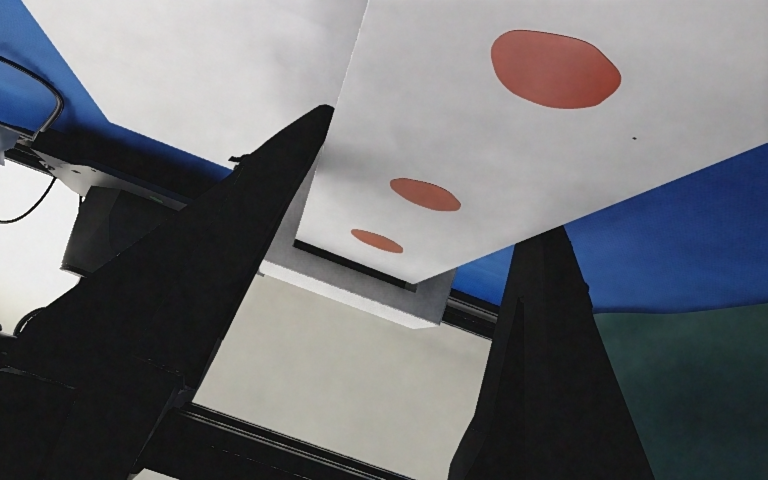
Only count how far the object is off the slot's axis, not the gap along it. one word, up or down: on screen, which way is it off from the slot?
up
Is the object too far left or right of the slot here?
left
